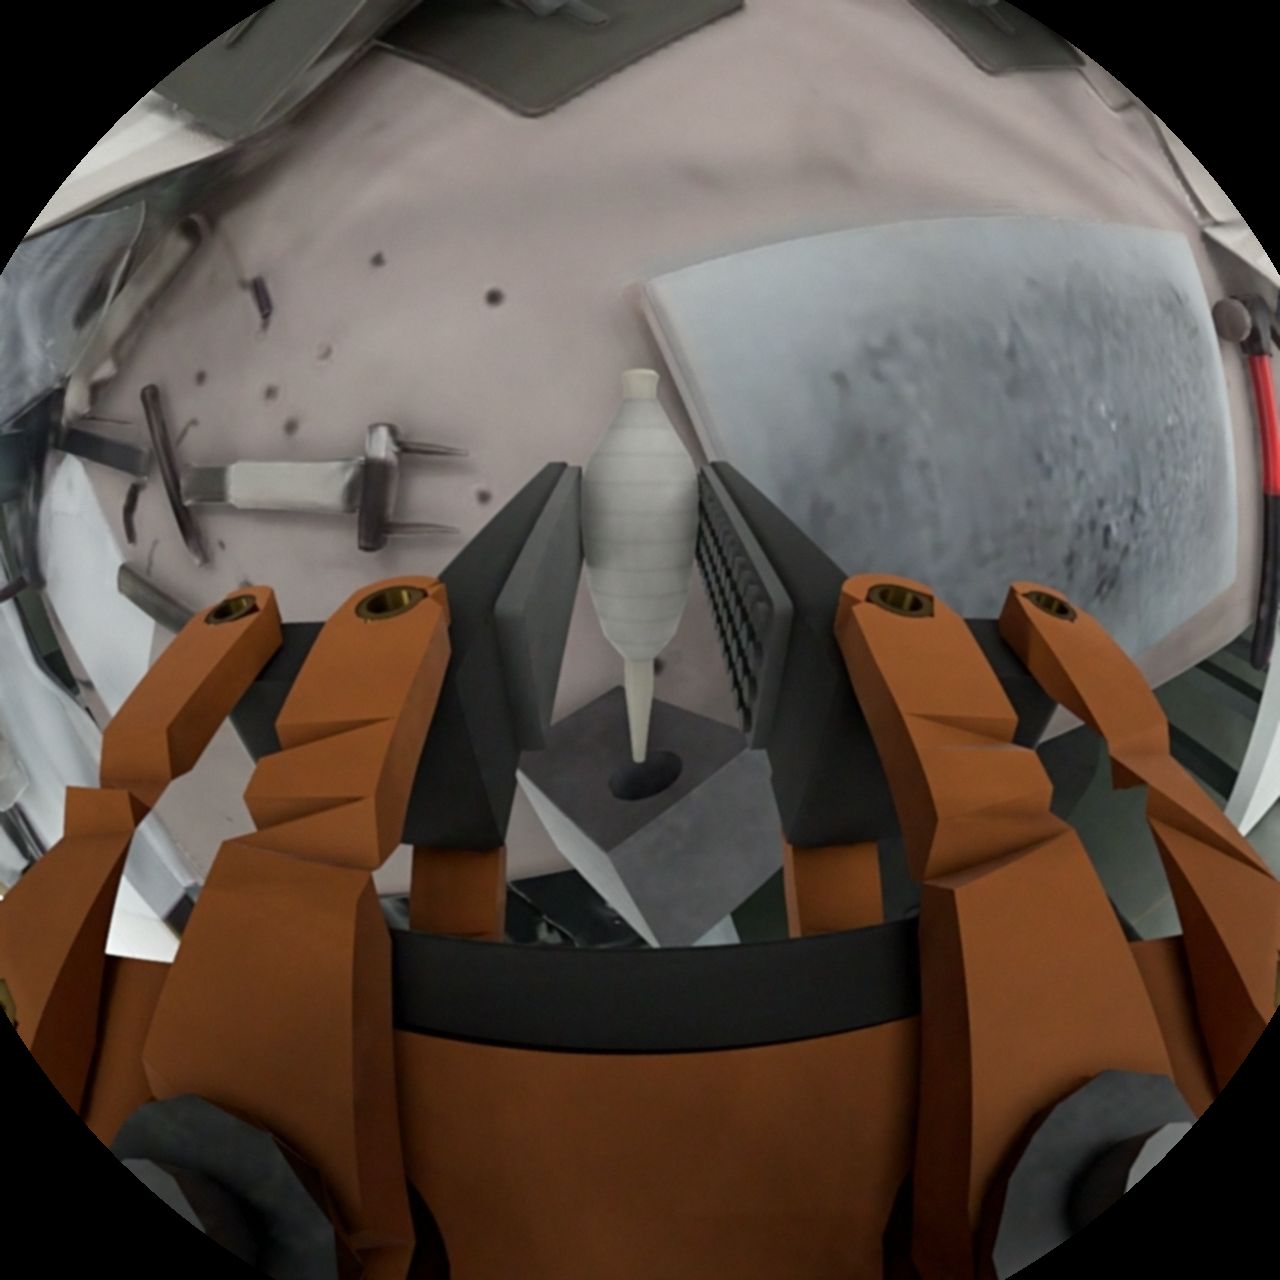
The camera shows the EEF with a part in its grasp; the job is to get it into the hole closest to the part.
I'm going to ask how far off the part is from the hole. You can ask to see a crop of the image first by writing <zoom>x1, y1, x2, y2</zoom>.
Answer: <zoom>360, 460, 780, 880</zoom>
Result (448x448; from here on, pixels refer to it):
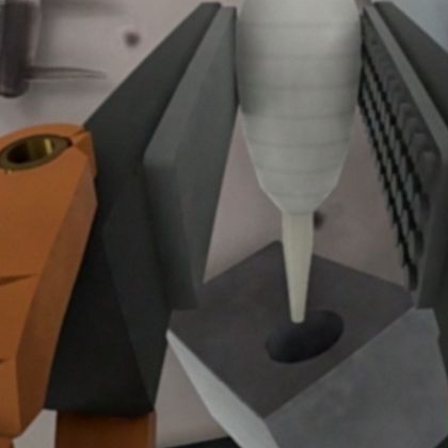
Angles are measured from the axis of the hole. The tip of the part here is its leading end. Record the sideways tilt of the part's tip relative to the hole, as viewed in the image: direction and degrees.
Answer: Left, 19°
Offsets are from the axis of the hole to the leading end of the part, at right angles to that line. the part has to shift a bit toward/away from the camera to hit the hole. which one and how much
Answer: toward, 1 mm
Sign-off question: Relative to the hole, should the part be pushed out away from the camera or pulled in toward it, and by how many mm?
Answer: In toward the camera, 1 mm
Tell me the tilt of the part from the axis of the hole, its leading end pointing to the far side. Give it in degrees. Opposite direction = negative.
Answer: 5
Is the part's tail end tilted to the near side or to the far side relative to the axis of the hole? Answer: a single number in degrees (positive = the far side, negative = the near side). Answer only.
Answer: -5
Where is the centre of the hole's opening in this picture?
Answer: (304, 335)
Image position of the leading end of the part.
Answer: (297, 319)
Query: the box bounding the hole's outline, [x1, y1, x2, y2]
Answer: [264, 310, 344, 363]
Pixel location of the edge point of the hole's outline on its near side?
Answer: (313, 358)
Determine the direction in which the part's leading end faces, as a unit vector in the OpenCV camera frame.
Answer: [0.00, 0.93, 0.36]
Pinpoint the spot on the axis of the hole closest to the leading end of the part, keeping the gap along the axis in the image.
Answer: (297, 320)
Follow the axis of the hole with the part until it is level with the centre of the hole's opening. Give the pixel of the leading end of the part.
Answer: (303, 333)
